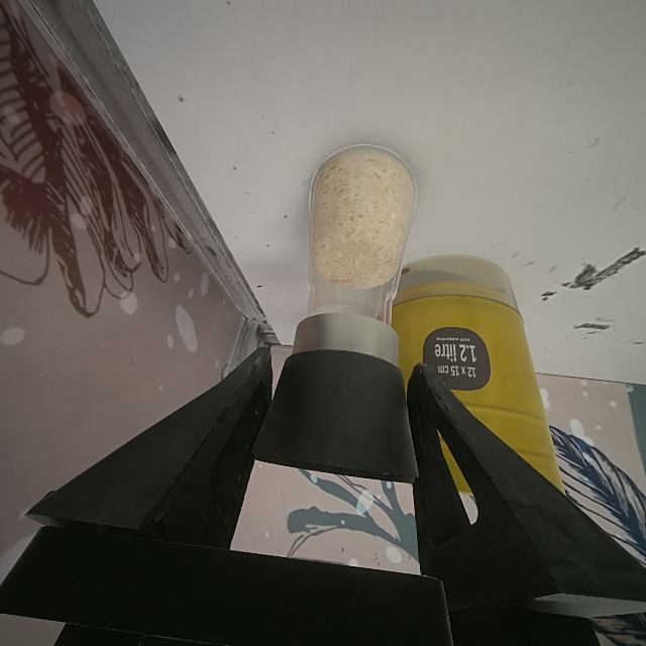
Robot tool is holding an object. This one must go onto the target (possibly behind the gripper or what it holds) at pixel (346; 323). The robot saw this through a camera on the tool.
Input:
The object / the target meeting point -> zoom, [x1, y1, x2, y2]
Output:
[220, 230, 490, 500]
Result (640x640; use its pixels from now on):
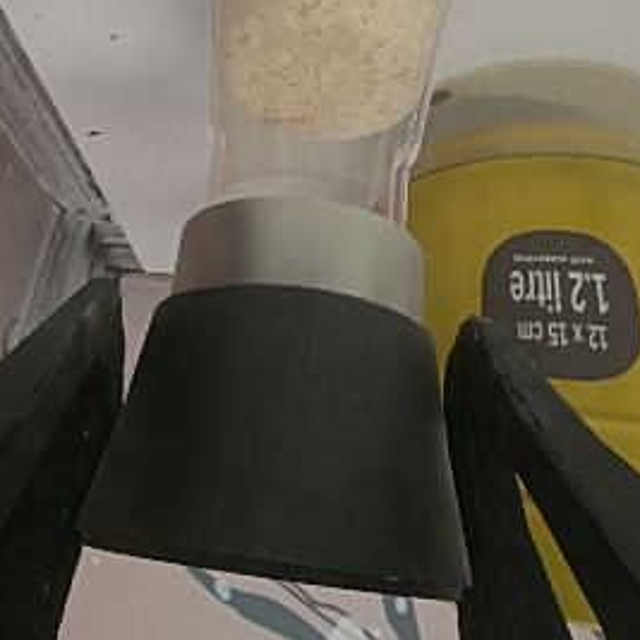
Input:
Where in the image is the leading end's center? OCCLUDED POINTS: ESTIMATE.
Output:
[299, 251]
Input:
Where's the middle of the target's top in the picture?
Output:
[301, 221]
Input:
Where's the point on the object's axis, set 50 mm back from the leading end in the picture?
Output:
[271, 530]
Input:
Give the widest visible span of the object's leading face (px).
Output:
243 px
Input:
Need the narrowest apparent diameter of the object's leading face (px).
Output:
95 px
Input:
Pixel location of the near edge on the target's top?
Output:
[307, 169]
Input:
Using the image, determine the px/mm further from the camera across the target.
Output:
2.2
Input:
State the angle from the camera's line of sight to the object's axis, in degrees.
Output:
67 degrees
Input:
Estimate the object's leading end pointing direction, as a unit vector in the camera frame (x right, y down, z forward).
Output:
[0.13, -0.90, 0.42]
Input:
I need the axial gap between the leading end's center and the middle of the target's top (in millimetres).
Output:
5.8 mm
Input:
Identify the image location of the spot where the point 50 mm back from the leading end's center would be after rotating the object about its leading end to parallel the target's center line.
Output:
[266, 529]
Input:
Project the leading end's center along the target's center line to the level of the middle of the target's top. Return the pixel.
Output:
[303, 225]
